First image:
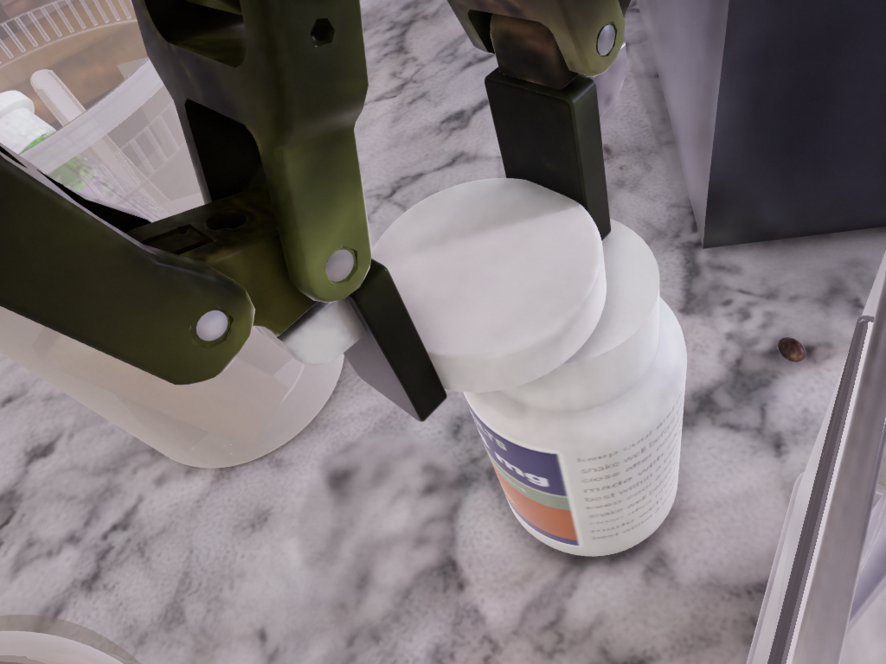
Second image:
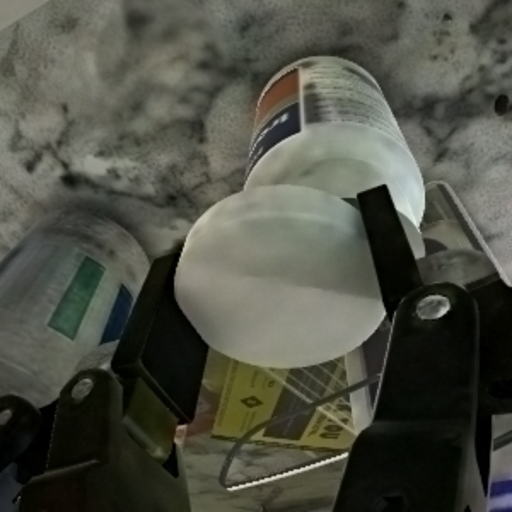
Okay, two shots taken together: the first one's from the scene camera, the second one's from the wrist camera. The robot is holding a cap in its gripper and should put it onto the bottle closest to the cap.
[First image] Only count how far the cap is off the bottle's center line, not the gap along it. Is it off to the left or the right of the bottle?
left
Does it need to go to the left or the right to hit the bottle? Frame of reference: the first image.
right
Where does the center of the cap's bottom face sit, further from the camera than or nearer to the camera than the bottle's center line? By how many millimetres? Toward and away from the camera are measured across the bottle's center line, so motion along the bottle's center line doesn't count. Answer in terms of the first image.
nearer, 2.2 mm
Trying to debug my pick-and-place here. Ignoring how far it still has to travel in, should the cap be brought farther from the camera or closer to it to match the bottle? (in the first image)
Farther
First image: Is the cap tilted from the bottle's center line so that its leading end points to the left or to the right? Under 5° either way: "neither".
neither
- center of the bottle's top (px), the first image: (556, 281)
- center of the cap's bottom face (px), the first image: (488, 295)
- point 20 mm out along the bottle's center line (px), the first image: (544, 210)
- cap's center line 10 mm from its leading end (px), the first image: (478, 261)
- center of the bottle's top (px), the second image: (342, 269)
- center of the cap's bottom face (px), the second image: (283, 271)
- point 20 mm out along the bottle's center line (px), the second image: (349, 331)
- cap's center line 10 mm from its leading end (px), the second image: (282, 301)
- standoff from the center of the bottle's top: 3.0 mm
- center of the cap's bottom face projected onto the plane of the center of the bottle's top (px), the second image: (283, 262)
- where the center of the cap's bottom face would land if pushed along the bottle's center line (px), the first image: (491, 304)
